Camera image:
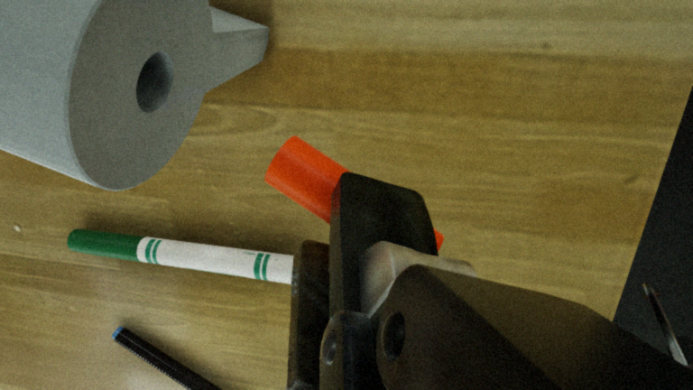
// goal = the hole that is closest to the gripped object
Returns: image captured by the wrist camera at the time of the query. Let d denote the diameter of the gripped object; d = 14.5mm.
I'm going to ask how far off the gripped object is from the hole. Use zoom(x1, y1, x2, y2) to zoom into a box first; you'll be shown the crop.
zoom(90, 0, 440, 350)
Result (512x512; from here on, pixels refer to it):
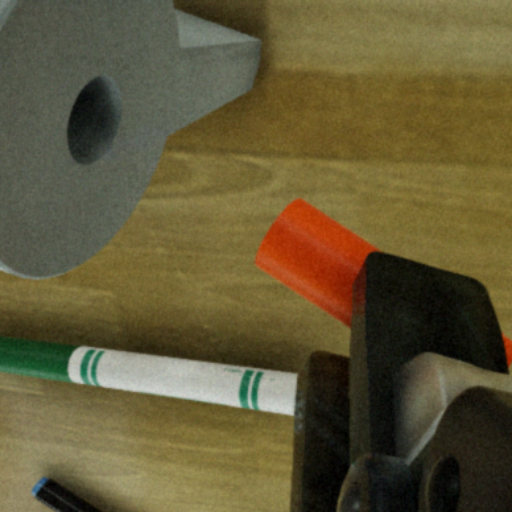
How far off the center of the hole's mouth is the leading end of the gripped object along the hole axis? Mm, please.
40.2 mm
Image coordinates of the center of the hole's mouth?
(96, 121)
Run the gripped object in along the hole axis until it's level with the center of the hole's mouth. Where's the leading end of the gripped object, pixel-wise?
(74, 154)
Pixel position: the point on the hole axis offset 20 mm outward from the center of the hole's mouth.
(194, 157)
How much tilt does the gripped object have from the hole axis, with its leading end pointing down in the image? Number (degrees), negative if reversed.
-12.6
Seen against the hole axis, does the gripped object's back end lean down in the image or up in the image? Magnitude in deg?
Down, 12.6°
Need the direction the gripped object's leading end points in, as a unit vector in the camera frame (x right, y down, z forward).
[-0.83, -0.55, 0.05]
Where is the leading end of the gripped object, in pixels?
(278, 231)
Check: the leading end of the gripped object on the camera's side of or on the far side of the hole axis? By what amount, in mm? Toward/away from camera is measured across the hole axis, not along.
Camera's side, 3.3 mm
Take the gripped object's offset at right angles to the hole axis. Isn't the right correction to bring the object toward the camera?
No
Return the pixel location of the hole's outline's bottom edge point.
(81, 164)
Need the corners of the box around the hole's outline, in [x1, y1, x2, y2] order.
[67, 75, 121, 164]
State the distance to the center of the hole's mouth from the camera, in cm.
13.5 cm
